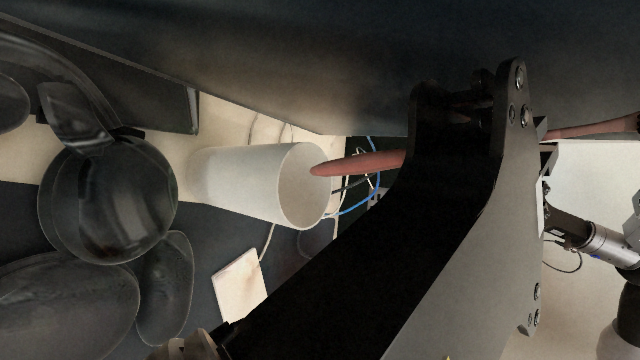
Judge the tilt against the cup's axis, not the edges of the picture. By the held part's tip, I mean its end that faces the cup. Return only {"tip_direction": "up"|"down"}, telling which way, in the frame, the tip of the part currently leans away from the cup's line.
{"tip_direction": "down"}
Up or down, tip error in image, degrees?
Down 9.4°
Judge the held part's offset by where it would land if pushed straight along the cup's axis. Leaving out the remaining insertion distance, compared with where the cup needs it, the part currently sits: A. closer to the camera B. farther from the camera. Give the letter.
A
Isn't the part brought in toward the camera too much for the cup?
Yes
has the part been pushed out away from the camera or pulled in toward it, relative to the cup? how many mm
pulled in toward the camera, 15 mm
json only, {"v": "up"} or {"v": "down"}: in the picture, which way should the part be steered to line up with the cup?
{"v": "down"}
